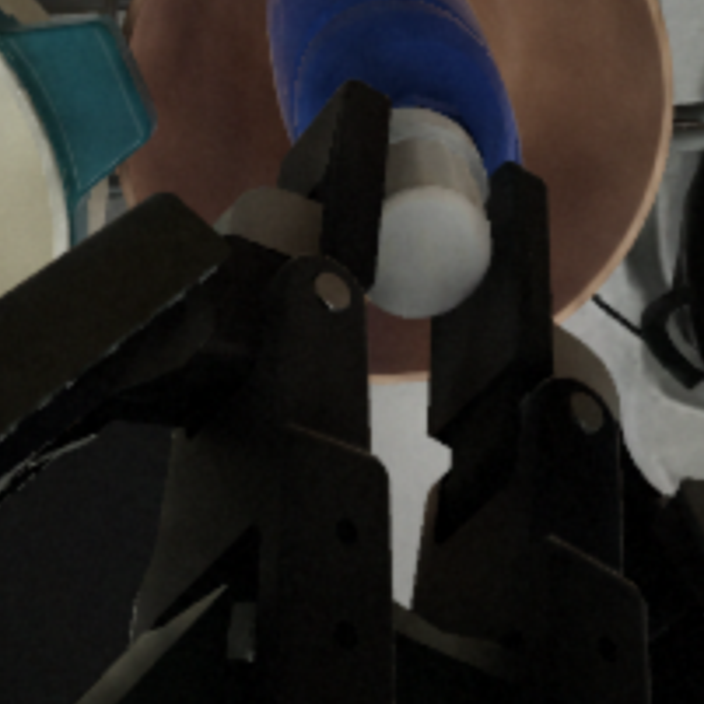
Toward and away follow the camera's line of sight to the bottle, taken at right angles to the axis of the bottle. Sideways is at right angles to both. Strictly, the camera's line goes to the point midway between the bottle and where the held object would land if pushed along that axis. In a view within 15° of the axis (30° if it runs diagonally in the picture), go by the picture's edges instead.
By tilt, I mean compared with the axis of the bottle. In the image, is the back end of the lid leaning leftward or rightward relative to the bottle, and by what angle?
Leftward, 4°

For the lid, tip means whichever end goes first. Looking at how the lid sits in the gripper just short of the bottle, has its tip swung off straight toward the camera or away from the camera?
Its tip has swung 8° toward the camera.

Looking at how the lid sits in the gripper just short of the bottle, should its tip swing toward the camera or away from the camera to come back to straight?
Its tip should swing 8° away from the camera.

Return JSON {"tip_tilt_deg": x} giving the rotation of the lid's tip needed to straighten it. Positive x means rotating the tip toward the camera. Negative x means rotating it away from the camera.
{"tip_tilt_deg": -8}

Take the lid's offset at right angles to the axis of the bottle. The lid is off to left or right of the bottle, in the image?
Left

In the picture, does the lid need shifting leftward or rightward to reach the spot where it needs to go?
It needs shifting rightward.

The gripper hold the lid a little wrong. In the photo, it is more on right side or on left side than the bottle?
Left side
